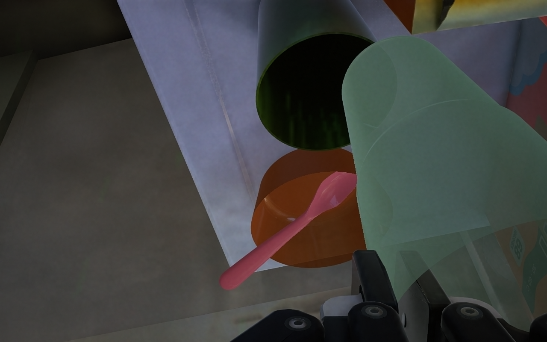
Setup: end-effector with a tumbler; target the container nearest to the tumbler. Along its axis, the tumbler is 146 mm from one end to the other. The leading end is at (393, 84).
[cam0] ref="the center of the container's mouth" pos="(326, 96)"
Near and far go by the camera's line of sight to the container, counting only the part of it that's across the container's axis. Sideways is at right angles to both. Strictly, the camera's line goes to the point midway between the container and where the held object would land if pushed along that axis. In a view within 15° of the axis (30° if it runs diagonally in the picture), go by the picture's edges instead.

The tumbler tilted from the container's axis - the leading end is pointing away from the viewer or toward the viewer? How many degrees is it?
6.9° away
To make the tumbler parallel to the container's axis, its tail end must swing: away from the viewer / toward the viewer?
away
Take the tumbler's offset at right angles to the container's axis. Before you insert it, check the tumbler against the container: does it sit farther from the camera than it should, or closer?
Closer
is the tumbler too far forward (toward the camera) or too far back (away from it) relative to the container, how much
too far forward, 4 mm
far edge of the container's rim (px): (346, 144)
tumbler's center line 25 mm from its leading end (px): (407, 109)
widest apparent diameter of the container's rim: 139 px
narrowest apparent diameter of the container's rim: 111 px
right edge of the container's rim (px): (393, 70)
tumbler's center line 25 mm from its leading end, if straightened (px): (407, 114)
